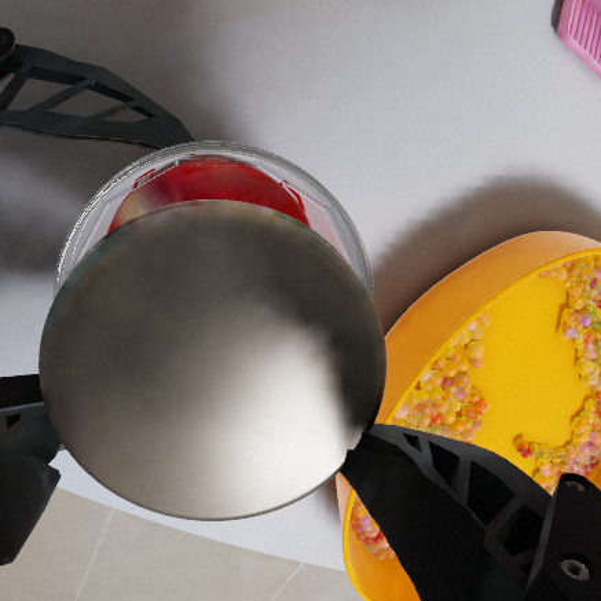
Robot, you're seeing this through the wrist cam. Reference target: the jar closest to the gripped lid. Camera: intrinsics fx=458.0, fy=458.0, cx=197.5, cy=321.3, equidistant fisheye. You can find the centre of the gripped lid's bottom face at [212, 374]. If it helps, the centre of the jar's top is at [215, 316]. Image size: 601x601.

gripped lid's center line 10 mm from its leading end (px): [212, 394]
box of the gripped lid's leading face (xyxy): [46, 200, 379, 502]
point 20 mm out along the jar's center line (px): [218, 348]
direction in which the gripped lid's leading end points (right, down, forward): [0.03, -0.34, 0.94]
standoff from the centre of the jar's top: 3.7 mm
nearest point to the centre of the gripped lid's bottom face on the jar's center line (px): [215, 321]
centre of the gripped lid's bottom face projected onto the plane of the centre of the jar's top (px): [212, 368]
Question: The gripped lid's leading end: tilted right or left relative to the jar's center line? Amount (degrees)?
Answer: 1.4° right
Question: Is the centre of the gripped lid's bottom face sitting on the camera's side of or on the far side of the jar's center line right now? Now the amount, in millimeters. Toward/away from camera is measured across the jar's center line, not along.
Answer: 14.0 mm to the far side
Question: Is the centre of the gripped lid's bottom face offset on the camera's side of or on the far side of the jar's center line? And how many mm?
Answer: 14.0 mm to the far side
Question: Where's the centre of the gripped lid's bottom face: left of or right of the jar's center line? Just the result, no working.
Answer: left
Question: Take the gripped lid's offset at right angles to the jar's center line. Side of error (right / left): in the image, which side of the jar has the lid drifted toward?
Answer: Left
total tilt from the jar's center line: 1.4°
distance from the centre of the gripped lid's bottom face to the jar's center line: 14.1 mm
